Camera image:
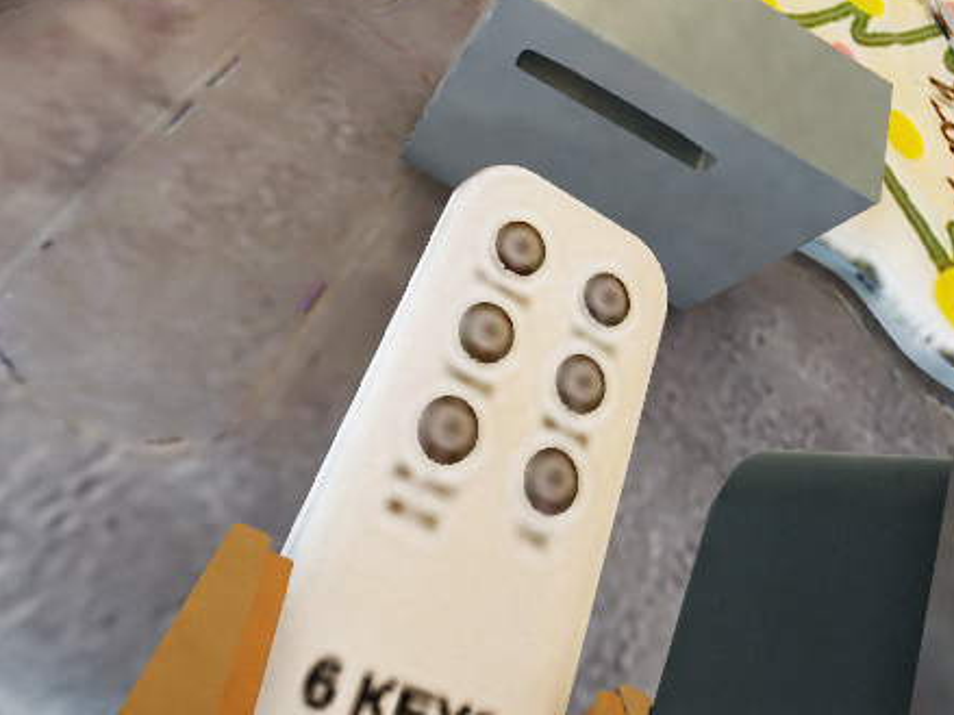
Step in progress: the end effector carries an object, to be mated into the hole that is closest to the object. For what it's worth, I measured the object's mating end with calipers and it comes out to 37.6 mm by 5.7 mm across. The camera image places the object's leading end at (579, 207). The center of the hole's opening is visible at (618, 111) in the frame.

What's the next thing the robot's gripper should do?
Turn the object 7 degrees anticlockwise, as seen from its rear end. Then slide it straight in.
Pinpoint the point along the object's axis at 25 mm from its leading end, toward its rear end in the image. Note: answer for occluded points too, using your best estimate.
(525, 357)
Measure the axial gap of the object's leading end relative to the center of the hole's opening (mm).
20.5
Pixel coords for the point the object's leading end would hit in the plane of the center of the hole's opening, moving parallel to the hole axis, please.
(616, 109)
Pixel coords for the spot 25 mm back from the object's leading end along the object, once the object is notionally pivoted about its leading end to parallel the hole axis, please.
(523, 356)
